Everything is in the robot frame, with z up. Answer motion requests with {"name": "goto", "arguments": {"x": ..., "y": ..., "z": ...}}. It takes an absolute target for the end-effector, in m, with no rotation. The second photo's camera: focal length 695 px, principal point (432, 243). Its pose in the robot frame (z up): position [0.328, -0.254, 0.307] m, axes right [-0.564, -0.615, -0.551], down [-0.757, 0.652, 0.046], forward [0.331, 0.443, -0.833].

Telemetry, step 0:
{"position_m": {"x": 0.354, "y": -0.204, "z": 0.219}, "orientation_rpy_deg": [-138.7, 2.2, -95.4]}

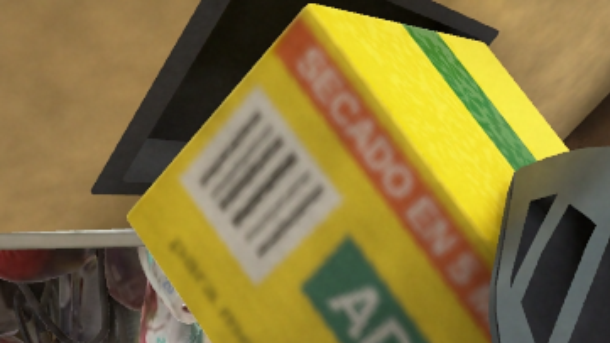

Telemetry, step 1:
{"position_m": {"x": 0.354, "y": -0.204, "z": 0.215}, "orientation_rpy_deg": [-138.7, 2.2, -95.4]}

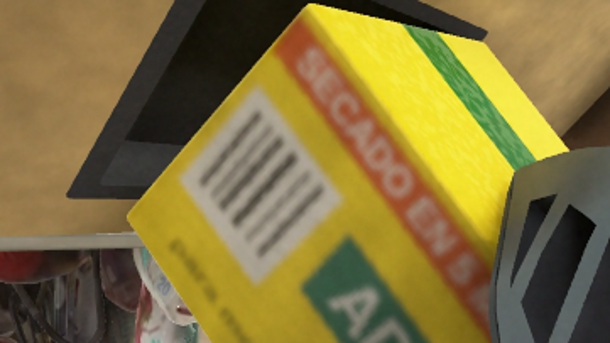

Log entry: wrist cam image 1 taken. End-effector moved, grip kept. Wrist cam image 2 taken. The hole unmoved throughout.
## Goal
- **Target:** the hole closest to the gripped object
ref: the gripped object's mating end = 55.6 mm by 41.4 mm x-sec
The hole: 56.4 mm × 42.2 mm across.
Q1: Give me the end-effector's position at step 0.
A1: {"x": 0.354, "y": -0.204, "z": 0.219}
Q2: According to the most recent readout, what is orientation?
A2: [-138.7, 2.2, -95.4]
